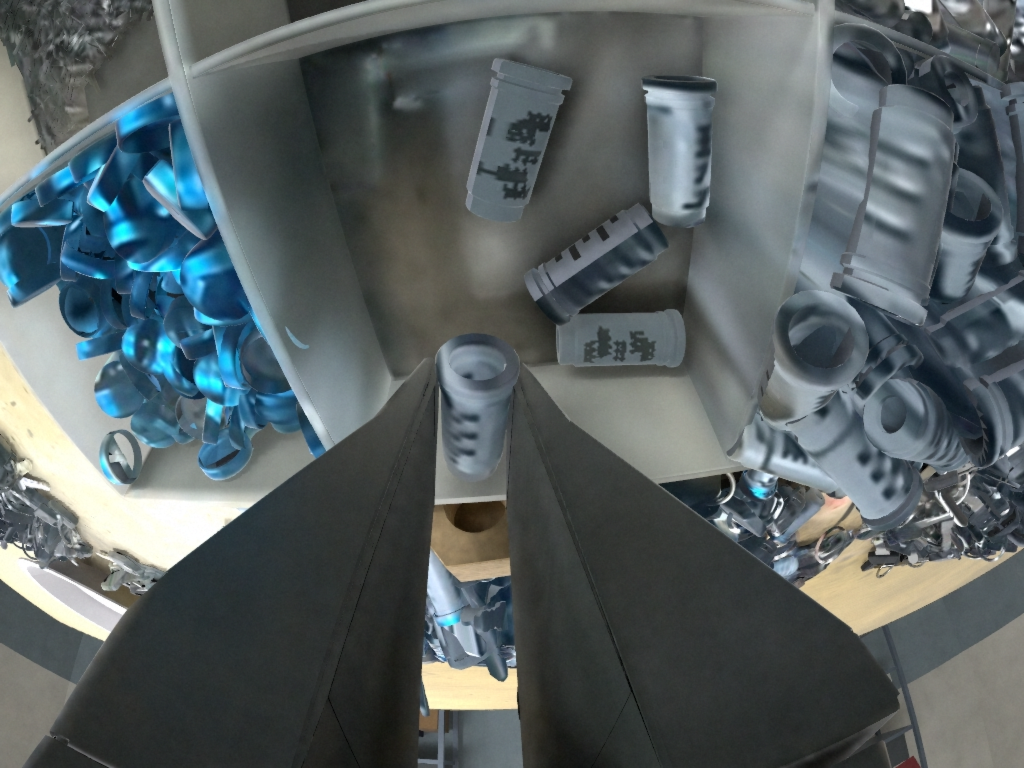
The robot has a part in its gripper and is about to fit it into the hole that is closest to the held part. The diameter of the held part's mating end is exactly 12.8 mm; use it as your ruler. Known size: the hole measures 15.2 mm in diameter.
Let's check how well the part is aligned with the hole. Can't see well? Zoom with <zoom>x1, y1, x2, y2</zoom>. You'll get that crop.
<zoom>330, 310, 610, 590</zoom>
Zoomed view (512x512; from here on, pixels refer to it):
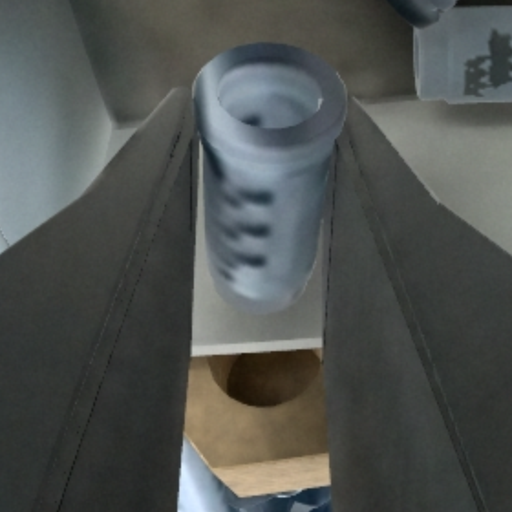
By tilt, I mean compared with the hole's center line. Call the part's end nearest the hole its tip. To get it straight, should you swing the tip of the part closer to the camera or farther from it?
farther
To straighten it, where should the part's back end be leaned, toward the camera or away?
It should be leaned toward the camera.
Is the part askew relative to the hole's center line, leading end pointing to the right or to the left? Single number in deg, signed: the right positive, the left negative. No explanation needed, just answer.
-11
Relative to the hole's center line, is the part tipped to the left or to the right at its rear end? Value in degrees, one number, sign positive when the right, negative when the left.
+11
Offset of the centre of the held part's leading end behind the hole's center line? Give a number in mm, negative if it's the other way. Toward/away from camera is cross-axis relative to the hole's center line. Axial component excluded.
+5.4
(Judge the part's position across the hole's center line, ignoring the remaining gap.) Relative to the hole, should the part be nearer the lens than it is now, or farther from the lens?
Nearer
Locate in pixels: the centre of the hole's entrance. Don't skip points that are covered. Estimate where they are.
[264, 350]
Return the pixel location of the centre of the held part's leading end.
[259, 275]
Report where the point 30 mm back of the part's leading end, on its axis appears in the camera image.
[270, 90]
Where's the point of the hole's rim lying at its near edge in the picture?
[281, 404]
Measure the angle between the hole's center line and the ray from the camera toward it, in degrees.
18°
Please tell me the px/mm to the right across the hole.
7.7
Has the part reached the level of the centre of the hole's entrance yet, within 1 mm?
no
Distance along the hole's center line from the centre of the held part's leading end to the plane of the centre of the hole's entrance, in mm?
11.3 mm
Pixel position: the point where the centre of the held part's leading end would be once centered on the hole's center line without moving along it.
[254, 321]
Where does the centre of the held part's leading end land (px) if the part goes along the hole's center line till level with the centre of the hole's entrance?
[268, 308]
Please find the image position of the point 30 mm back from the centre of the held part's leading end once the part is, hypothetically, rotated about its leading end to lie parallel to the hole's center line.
[223, 144]
